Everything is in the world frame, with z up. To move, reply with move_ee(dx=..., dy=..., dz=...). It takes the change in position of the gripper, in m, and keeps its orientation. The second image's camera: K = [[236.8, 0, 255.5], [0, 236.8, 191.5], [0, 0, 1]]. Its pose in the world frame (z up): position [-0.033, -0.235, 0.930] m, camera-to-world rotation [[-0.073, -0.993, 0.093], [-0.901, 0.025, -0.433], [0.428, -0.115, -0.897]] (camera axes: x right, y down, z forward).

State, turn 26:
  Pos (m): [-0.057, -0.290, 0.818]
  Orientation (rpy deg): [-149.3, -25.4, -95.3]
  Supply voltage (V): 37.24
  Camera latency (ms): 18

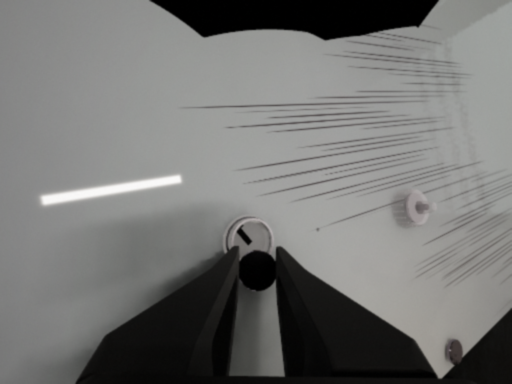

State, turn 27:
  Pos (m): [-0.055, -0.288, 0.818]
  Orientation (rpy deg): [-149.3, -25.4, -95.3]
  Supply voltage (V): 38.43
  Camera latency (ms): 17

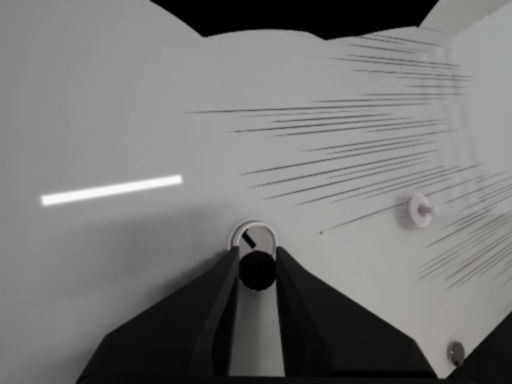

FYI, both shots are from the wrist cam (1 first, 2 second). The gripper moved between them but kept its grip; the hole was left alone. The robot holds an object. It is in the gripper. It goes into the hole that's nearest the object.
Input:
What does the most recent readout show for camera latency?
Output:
17 ms
